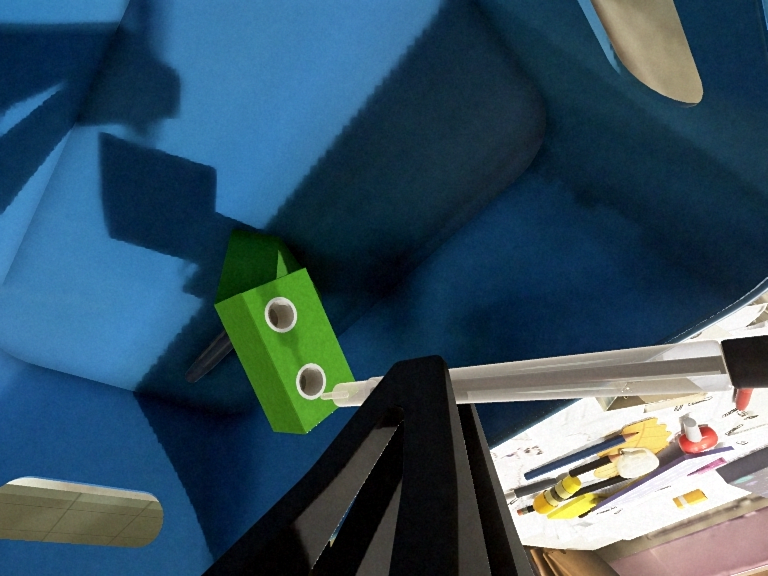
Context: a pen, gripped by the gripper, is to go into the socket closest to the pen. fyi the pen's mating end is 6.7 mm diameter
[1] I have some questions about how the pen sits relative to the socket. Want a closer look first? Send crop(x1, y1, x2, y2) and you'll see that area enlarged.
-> crop(260, 320, 380, 440)
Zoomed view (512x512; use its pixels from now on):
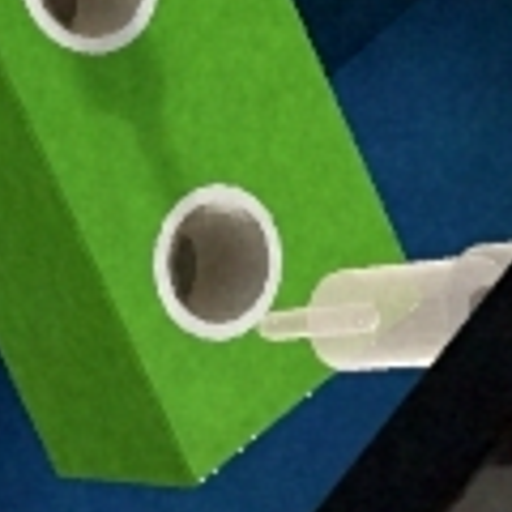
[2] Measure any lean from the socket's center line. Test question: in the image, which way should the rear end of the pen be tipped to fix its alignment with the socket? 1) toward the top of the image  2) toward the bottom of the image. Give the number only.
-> 2
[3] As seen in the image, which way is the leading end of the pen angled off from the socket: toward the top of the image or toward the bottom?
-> bottom
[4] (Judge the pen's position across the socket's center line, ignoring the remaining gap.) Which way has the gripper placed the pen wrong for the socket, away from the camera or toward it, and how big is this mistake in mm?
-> Away from the camera, 1.8 mm.
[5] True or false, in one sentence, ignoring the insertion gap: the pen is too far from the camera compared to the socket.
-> True, it is too far from the camera.
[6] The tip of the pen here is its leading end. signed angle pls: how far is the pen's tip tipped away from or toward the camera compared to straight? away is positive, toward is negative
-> -4°
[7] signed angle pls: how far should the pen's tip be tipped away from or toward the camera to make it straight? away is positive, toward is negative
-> +4°
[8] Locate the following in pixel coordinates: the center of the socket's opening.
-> [220, 261]
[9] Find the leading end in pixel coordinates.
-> [262, 326]
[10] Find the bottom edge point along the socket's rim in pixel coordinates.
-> [220, 324]
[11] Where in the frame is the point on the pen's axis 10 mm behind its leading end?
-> [355, 318]
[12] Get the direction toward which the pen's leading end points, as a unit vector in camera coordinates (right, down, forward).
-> [-0.75, 0.23, 0.62]
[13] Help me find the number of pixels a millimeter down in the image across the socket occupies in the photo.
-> 13.6
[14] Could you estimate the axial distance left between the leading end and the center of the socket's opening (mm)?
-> 2.9
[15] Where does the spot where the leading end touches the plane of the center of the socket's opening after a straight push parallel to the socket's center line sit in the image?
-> [240, 327]
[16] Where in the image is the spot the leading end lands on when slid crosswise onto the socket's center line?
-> [242, 259]
